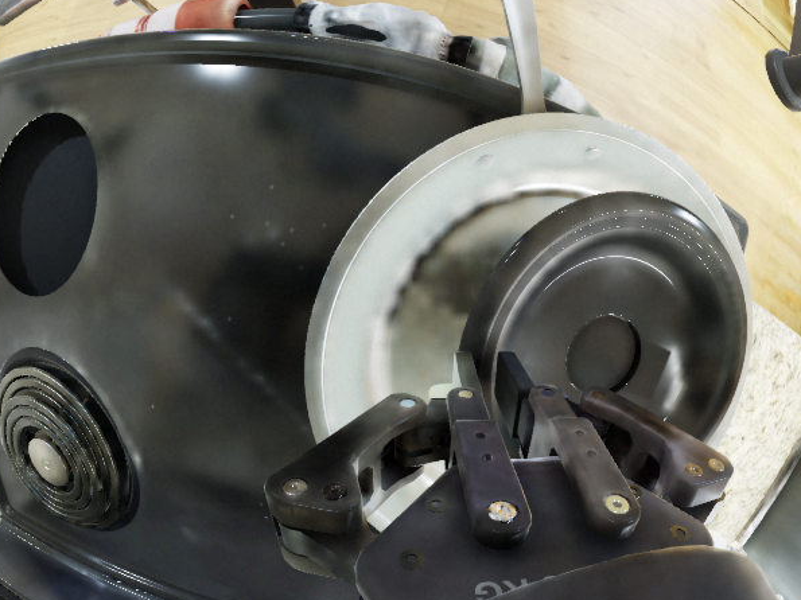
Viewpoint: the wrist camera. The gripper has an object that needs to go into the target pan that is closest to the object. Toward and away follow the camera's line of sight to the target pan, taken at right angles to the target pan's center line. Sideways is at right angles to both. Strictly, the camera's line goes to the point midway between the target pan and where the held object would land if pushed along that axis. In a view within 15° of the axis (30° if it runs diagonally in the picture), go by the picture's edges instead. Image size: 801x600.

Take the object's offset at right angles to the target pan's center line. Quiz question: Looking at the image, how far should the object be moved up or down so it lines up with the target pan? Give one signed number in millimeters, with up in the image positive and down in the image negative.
-20.0 mm
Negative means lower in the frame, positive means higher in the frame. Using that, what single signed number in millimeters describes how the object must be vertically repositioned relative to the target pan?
-20.0 mm
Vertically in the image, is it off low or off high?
High
